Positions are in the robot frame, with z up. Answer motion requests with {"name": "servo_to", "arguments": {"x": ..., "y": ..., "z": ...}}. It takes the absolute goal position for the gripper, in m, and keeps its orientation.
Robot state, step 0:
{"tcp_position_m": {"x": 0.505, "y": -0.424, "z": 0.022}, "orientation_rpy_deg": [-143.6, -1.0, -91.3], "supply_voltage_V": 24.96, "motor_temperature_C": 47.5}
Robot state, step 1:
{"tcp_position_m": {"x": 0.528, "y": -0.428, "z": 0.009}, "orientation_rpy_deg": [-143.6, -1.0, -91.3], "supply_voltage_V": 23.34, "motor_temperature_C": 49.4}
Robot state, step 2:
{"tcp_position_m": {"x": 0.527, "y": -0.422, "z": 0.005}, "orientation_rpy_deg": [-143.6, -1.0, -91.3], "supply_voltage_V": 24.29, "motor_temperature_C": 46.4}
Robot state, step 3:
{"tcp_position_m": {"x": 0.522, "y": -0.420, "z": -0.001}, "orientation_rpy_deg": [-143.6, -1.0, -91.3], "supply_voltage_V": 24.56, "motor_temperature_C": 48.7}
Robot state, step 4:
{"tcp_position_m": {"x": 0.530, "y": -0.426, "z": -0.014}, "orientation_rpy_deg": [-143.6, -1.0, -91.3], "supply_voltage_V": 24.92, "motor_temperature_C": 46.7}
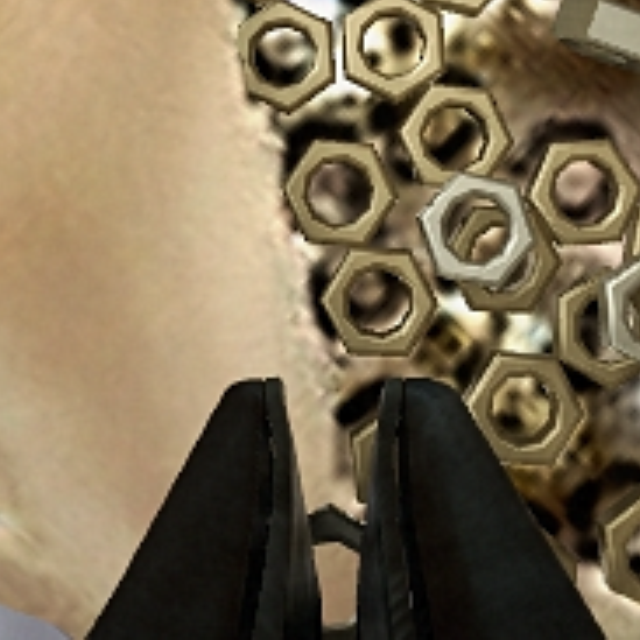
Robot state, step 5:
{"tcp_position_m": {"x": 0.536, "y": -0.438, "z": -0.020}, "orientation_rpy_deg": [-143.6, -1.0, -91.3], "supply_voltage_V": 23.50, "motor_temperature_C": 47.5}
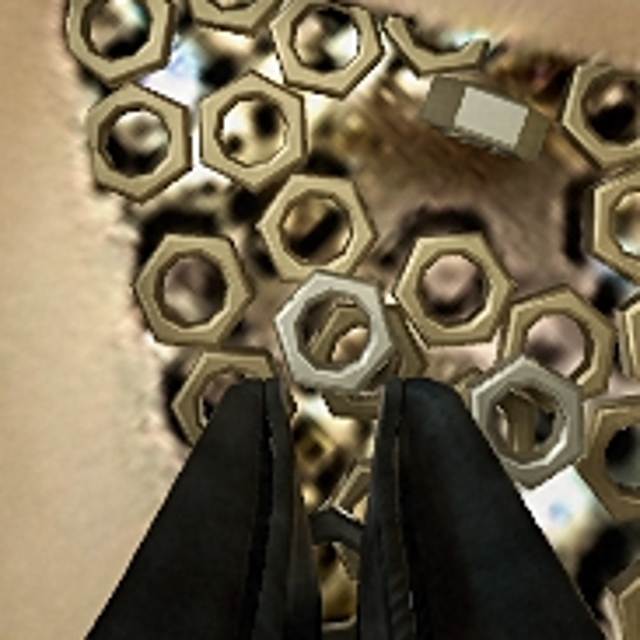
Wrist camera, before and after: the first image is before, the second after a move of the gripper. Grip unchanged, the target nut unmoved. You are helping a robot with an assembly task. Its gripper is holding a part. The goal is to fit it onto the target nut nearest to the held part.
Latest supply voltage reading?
23.50 V
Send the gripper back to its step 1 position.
{"name": "servo_to", "arguments": {"x": 0.528, "y": -0.428, "z": 0.009}}
